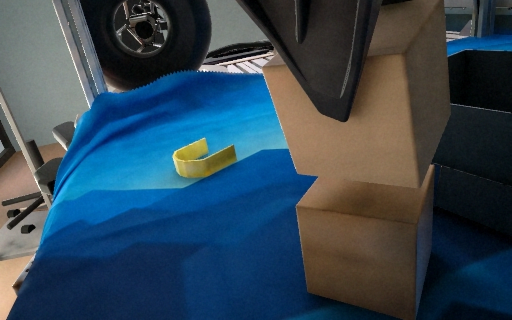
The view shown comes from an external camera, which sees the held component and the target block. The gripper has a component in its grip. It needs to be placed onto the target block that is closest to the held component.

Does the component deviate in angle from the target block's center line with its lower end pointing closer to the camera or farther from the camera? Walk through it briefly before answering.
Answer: If it were straight, the component would be seen about 66° from end-on
It's seen about 56° from end-on
Its back end leans 66 - 56 = 10° closer to the camera, so its lower end points farther from the camera
Final answer: farther
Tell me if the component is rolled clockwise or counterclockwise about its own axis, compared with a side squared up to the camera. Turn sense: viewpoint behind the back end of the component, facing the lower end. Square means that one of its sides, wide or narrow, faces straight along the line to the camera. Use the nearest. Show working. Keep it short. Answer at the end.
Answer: Across its lower end, its midline runs from (321, 141) to (437, 147)
Square to the camera, that would run from (315, 155) to (437, 132)
So it's rolled about 25° clockwise
Final answer: clockwise
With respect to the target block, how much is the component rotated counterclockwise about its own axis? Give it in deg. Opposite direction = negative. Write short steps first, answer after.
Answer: Across its lower end, its midline runs from (321, 141) to (437, 147)
Matched to the target block, that would run from (319, 144) to (439, 144)
So it's rolled about 6° clockwise
Final answer: -6
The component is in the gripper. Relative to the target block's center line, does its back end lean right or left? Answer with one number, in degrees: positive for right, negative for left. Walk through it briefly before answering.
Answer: Lower end at (373, 144)
30 mm back along its center line: (363, 92)
If it were straight, that would be at (371, 86)
The difference has a component of 8.5 px left
At about 2.22 px/mm, that's 8.5 / 2.22 = 3.8 mm
Its back end leans asin(3.8 / 30) = 7° that way, so its lower end points right
Final answer: -7
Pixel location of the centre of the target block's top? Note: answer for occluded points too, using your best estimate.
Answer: (367, 184)
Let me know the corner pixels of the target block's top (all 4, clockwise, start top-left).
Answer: (333, 156), (435, 164), (417, 225), (294, 205)
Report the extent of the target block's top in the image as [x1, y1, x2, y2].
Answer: [294, 156, 435, 225]
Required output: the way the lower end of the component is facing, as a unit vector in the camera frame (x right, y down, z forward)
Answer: [0.32, 0.79, 0.51]
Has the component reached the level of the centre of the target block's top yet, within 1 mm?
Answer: no
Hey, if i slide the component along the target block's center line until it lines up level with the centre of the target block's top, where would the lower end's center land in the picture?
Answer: (375, 183)
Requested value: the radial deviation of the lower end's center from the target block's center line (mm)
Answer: 3.9 mm
